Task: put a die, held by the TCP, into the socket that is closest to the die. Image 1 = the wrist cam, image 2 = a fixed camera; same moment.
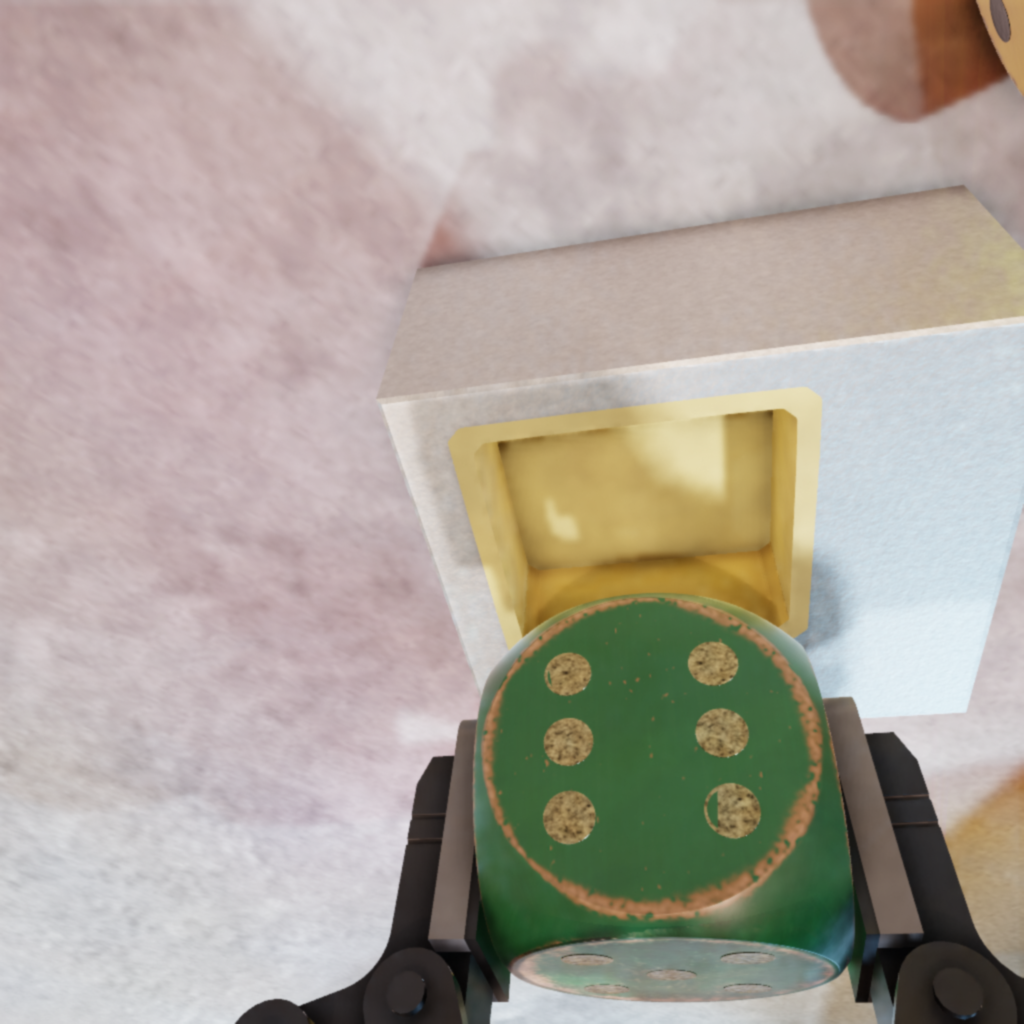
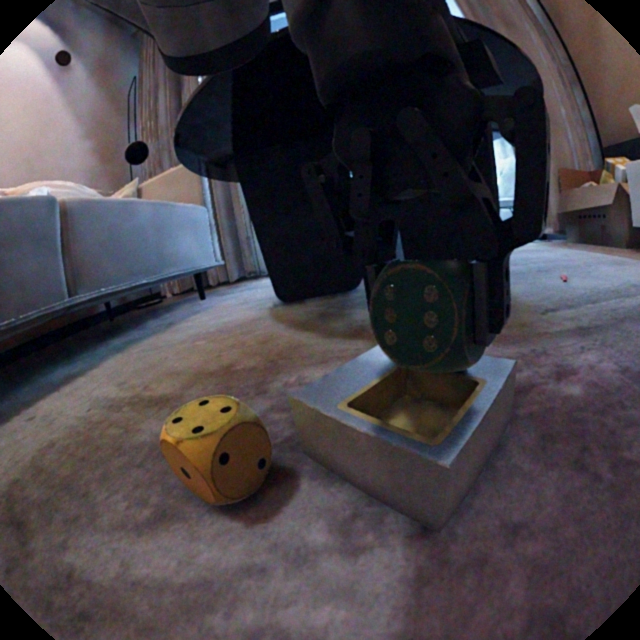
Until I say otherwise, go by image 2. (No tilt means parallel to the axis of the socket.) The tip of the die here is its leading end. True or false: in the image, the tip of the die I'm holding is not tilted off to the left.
False
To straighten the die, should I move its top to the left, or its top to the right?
Top to the left
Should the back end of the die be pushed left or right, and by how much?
Left, 5°
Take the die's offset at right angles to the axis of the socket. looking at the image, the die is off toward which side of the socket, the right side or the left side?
the right side
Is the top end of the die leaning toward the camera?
No
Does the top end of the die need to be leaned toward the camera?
Yes
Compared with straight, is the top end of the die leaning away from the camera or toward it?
Away
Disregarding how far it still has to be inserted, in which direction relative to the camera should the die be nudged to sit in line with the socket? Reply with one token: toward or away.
toward
